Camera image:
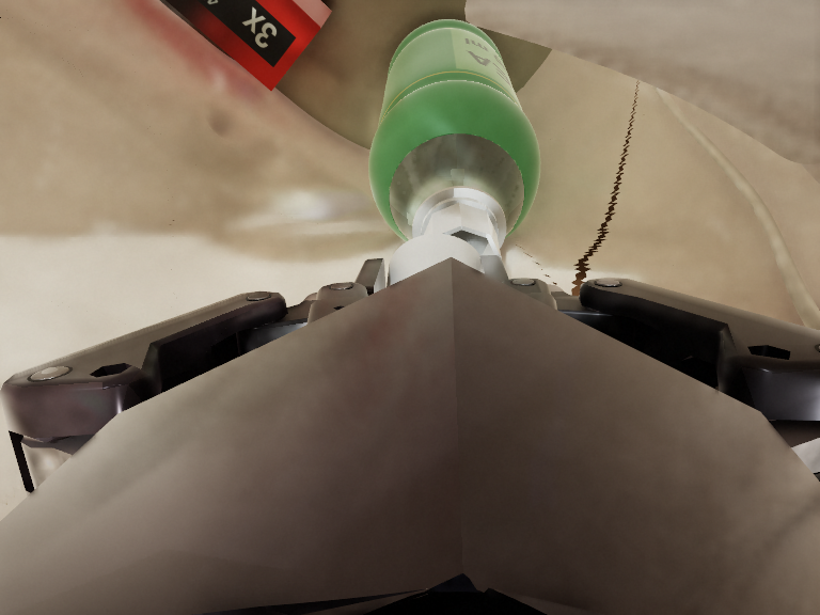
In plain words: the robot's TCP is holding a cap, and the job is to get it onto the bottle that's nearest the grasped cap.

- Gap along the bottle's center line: 3.7 mm
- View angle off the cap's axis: 40°
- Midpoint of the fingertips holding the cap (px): [435, 288]
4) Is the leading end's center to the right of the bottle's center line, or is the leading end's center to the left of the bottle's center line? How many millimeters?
Left, 8.1 mm
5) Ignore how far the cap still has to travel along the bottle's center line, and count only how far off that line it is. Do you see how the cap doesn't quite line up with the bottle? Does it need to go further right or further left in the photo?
It needs to go further right.
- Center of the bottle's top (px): [461, 260]
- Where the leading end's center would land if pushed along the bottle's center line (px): [436, 266]
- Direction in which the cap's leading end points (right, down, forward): [0.04, -0.68, 0.73]
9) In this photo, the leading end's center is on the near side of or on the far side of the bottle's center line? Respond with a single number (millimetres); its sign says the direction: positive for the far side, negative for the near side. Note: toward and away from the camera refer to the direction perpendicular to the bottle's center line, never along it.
1.7
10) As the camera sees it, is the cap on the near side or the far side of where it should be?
the far side
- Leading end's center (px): [436, 273]
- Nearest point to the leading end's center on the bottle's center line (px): [462, 267]
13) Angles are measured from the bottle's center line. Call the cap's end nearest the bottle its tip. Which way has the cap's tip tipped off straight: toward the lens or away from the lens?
Toward the lens, by 6°.
